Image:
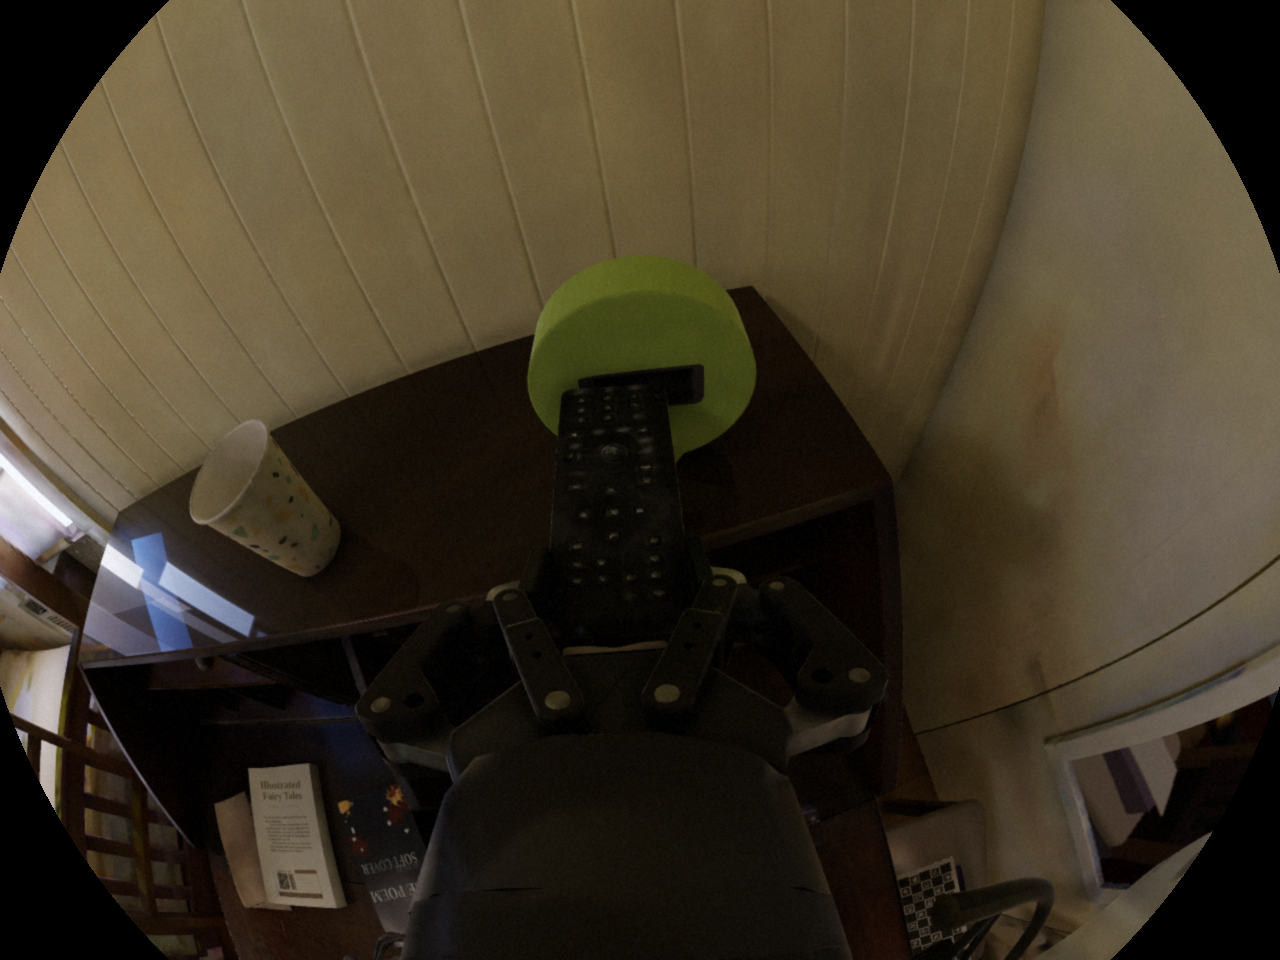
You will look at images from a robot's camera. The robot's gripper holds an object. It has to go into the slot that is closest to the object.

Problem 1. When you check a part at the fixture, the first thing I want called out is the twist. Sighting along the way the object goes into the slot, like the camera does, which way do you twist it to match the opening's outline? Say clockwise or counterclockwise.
counterclockwise
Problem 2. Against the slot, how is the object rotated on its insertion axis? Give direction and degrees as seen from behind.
Clockwise 4°
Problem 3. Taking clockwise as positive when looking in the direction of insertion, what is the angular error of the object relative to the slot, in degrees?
4°
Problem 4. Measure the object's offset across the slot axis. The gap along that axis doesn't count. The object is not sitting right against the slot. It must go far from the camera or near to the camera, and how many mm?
Near to the camera, by 2.5 mm.
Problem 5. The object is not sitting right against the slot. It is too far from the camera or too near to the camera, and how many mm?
Too far from the camera, by 2.5 mm.
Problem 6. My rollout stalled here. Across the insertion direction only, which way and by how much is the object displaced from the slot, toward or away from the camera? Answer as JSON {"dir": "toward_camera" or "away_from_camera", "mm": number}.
{"dir": "away_from_camera", "mm": 2.5}
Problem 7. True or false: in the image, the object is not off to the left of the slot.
False
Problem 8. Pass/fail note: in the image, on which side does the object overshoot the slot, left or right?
Left
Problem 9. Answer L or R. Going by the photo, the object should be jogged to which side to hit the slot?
R
